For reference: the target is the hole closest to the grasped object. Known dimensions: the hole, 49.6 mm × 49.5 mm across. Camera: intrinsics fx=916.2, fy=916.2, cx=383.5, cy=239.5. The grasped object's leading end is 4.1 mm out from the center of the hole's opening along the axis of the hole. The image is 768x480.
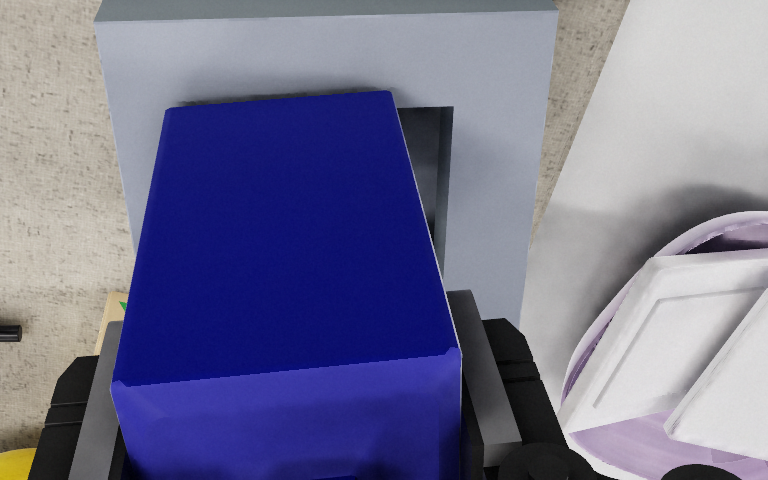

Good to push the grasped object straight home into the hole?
No. Turn the grasped object 3° clockwise, as seen from its tail end. Shift the grasped object 9.4 mm right and 7.8 mm farther from the camera. Then push it straight in.
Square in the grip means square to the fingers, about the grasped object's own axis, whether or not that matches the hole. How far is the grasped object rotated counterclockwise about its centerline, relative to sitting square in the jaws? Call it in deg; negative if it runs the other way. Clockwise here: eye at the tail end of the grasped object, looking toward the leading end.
1
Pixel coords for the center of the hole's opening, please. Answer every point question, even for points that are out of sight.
[335, 212]
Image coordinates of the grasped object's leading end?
[289, 193]
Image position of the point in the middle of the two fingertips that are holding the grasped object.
[297, 366]
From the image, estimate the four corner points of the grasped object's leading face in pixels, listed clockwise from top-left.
[163, 105], [392, 87], [399, 269], [198, 288]
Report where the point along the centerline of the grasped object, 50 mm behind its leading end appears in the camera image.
[296, 354]
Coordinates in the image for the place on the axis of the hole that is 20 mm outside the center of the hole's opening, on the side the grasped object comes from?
[340, 266]
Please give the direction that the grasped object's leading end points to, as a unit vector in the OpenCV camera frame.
[-0.11, -0.56, 0.82]
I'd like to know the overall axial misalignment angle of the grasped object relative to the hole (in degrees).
1°
